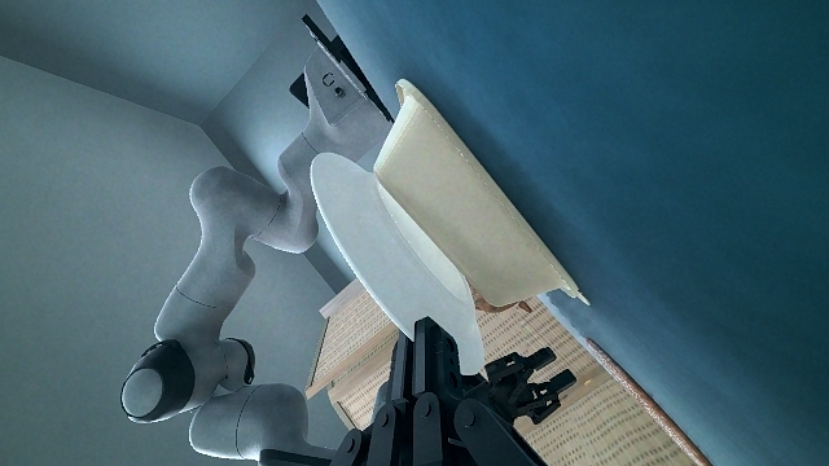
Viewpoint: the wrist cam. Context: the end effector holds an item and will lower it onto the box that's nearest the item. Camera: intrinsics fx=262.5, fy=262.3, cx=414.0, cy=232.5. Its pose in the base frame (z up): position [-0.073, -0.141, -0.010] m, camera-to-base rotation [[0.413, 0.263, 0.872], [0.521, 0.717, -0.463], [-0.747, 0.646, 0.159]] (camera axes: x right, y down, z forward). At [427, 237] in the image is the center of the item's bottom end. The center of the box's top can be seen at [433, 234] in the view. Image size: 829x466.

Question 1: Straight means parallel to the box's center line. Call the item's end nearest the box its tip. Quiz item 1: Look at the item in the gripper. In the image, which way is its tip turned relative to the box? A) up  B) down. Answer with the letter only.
B
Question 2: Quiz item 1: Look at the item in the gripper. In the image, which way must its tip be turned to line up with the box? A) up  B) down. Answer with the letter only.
A
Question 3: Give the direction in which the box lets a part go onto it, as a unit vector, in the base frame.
[0.00, 0.00, -1.00]
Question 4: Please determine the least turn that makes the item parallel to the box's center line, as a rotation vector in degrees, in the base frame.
[-5, -1, 0]
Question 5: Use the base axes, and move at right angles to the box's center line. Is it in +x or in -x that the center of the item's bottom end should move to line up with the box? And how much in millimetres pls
Hard to tell from this view: probably between 6.0 mm -x and 5.0 mm +x. I'd look again from closer, or from another side.
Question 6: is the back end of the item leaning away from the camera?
yes
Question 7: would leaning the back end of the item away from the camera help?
no
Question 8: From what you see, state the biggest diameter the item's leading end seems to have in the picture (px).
159
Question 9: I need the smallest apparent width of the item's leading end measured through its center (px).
30
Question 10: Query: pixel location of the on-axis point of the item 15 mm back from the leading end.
[413, 248]
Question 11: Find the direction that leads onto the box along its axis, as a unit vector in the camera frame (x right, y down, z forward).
[0.75, -0.65, -0.16]
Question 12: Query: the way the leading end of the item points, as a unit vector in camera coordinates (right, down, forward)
[0.78, -0.59, -0.21]
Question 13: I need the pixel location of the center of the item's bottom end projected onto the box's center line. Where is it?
[427, 238]
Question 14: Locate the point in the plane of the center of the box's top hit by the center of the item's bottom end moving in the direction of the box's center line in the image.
[432, 233]
